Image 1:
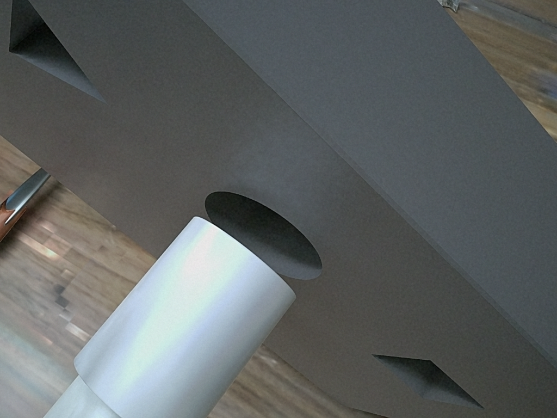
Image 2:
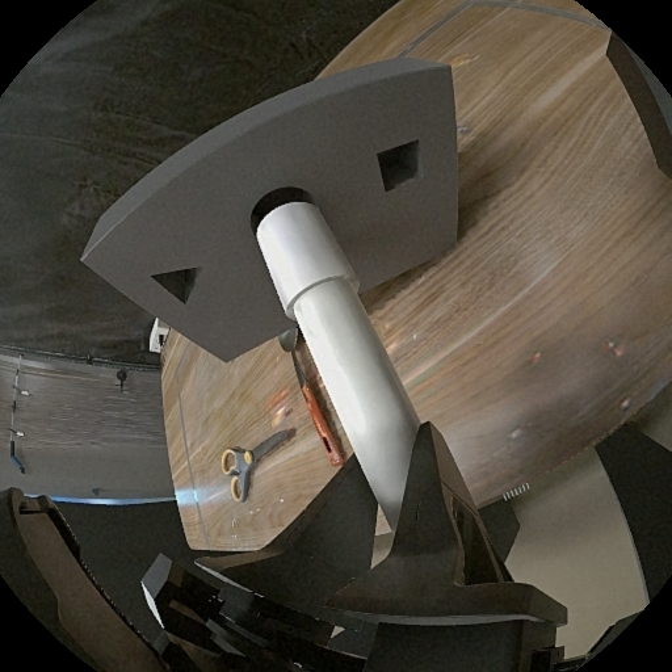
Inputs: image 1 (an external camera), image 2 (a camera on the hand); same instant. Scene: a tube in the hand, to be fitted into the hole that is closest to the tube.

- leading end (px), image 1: (244, 257)
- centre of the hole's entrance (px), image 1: (261, 238)
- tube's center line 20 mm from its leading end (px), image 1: (195, 320)
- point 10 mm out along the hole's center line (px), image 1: (241, 268)
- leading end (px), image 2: (289, 227)
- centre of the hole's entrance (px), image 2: (285, 218)
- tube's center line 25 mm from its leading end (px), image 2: (307, 265)
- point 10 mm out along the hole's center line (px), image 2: (289, 228)
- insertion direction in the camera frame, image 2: [-0.35, -0.78, 0.51]
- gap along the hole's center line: 6.3 mm
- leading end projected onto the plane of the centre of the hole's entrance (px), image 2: (286, 221)
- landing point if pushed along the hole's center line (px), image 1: (257, 239)

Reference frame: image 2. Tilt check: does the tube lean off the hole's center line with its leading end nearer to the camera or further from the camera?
nearer

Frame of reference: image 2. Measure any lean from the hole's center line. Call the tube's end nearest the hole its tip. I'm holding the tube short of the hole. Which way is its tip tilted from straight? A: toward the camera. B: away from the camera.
A

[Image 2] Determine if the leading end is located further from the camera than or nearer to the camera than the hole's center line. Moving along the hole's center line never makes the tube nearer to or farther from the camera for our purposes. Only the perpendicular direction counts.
further

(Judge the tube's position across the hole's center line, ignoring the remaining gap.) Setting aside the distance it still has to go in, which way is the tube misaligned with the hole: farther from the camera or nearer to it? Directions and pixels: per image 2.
Farther
